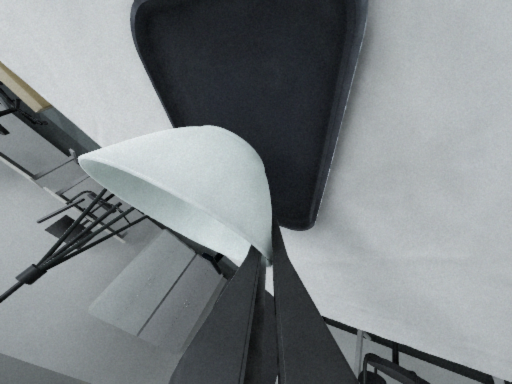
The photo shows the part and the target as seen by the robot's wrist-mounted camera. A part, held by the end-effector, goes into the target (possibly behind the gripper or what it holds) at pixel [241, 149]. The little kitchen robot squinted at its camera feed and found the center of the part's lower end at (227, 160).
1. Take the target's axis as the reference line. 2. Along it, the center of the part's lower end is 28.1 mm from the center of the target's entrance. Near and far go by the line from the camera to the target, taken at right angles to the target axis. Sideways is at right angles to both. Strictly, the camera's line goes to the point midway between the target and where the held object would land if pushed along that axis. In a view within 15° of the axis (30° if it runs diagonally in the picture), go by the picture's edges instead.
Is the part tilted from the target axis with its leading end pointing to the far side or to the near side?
Near side
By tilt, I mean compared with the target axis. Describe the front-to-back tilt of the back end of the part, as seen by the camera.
Leaning away from the camera
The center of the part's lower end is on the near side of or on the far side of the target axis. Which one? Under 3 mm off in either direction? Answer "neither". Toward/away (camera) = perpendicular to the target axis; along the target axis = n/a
Near side
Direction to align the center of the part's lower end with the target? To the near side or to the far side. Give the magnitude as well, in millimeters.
11 mm to the far side
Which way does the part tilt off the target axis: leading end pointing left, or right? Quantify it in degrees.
8° left
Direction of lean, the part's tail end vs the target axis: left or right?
Right
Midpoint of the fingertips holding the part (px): (269, 224)
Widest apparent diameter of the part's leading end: 85 px
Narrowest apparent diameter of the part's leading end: 44 px
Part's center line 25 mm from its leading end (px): (211, 185)
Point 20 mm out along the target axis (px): (229, 162)
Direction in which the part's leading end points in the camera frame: [0.39, -0.80, 0.45]
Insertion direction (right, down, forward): [0.45, -0.68, 0.58]
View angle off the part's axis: 59°
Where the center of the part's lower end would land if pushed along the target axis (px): (245, 141)
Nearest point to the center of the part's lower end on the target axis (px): (224, 168)
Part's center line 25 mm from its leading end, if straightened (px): (208, 181)
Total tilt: 11°
